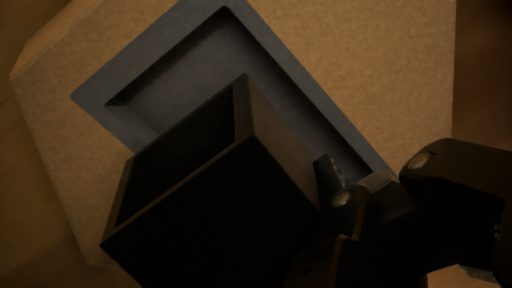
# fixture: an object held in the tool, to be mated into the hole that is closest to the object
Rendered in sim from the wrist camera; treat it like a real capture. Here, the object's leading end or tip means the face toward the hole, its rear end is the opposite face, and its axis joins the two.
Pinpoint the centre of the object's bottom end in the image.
(267, 213)
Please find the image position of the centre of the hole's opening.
(252, 146)
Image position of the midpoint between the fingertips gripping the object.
(268, 227)
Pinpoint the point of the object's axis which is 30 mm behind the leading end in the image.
(276, 272)
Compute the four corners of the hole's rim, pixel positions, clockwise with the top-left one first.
(101, 105), (225, 3), (383, 182), (272, 254)
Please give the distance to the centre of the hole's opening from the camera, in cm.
19.9 cm
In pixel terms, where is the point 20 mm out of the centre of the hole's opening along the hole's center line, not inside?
(258, 183)
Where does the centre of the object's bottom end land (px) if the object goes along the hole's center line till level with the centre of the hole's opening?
(260, 174)
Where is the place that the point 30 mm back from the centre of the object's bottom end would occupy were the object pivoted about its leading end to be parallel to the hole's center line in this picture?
(279, 285)
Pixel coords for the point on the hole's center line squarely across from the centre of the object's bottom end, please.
(258, 183)
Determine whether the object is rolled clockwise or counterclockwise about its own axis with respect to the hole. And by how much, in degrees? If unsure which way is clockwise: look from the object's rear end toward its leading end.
Clockwise, 3°
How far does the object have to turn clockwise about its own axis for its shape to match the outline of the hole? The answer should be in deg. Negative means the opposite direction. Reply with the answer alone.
-3
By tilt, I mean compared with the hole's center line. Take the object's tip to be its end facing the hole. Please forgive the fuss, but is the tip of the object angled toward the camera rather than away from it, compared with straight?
No
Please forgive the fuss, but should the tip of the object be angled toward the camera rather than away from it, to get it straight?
Yes
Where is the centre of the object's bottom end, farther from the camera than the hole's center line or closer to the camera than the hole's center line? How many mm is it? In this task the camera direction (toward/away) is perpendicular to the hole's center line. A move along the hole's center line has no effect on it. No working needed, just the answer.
Farther, 11.9 mm
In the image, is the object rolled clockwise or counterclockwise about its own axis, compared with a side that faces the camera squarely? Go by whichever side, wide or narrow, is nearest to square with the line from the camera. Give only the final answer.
Counterclockwise
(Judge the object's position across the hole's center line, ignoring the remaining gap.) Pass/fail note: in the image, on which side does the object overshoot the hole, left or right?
Right
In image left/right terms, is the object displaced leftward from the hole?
No
